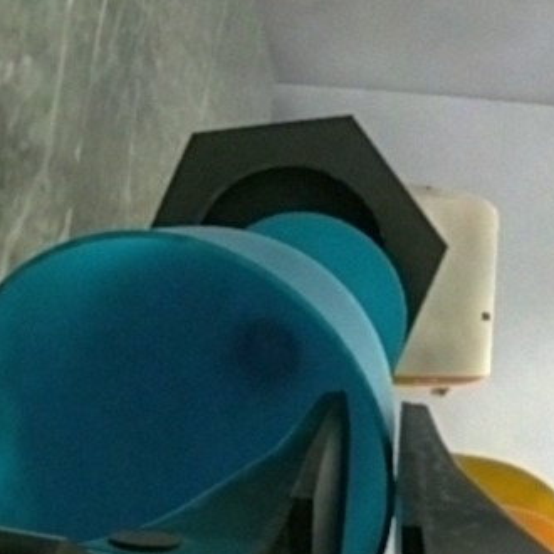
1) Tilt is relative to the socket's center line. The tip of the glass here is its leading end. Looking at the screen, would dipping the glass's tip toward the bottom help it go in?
Yes
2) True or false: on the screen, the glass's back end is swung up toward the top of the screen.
False
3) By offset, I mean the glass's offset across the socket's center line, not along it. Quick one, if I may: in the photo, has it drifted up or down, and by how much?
Down, 19 mm
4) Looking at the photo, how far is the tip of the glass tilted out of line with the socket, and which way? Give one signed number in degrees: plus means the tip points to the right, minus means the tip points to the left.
4.8°
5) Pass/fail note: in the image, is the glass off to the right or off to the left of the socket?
Off to the right
